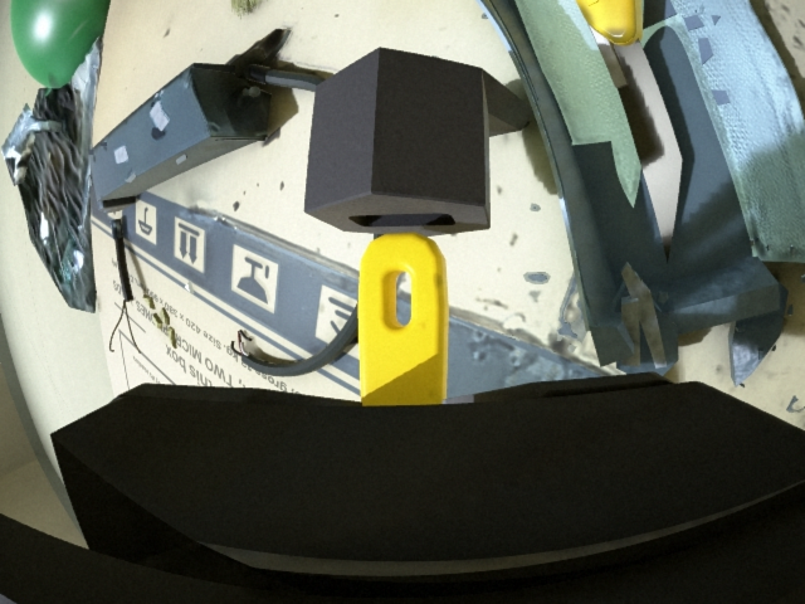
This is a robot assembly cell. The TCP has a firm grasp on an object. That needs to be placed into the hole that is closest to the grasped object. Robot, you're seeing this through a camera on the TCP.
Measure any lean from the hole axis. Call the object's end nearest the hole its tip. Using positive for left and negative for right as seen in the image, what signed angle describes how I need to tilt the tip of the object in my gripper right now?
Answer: -2°

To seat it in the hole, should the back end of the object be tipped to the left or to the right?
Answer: left

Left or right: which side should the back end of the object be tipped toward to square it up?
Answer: Left
